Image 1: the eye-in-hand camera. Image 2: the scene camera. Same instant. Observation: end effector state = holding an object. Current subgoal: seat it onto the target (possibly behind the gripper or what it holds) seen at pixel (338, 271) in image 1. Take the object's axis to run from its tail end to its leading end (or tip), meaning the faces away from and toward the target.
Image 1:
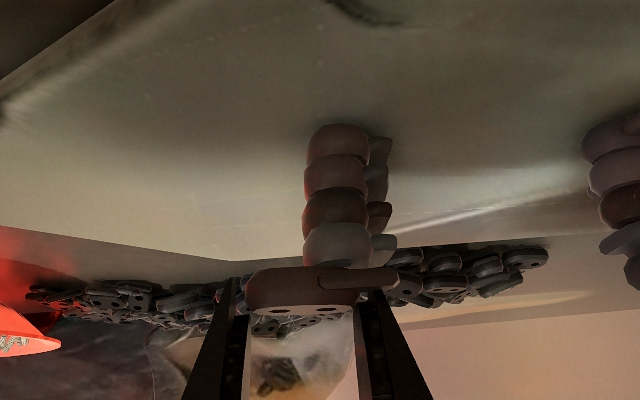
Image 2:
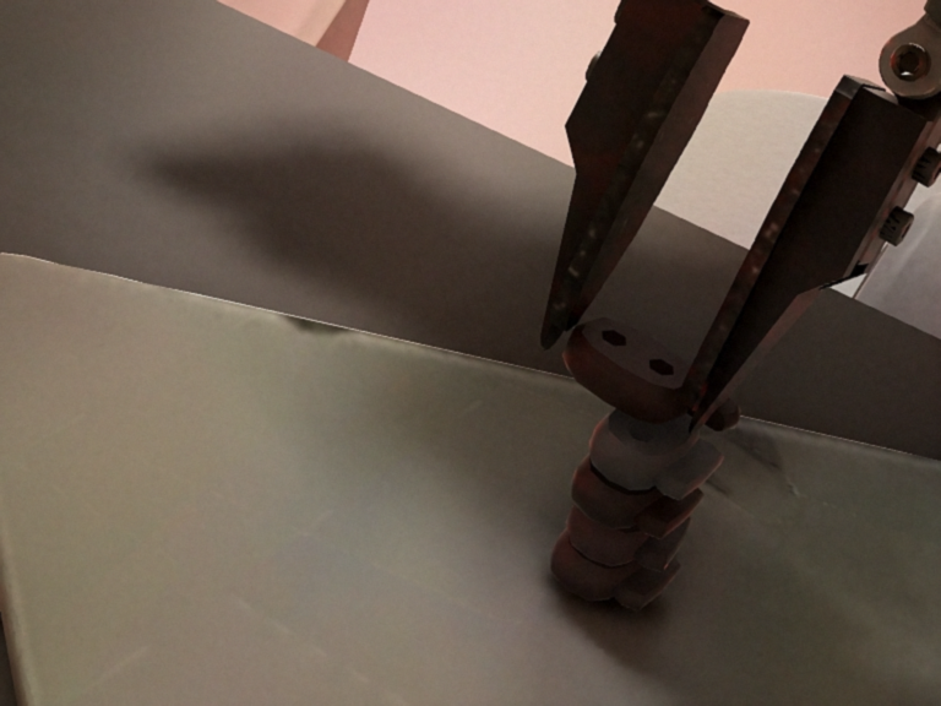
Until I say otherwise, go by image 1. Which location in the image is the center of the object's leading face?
(302, 273)
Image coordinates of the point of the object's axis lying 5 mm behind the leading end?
(302, 298)
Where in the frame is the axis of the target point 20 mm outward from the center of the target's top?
(347, 374)
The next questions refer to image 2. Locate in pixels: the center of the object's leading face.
(622, 388)
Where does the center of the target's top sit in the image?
(653, 422)
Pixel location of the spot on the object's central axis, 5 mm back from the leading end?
(633, 363)
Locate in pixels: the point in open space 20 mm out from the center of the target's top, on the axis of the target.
(700, 323)
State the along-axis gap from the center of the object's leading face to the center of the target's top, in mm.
1
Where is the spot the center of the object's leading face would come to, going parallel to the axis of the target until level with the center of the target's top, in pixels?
(621, 391)
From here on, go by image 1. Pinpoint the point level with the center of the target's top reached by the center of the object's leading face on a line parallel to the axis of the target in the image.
(301, 270)
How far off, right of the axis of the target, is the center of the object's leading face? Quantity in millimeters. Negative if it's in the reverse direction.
-7
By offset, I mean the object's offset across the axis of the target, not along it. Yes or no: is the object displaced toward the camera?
Yes
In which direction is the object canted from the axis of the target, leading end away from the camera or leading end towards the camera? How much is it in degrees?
0.1 deg towards
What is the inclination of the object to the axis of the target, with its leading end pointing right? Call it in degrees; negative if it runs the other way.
1.5
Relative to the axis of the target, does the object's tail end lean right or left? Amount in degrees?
1.5 deg left
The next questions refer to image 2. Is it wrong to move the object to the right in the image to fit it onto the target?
No
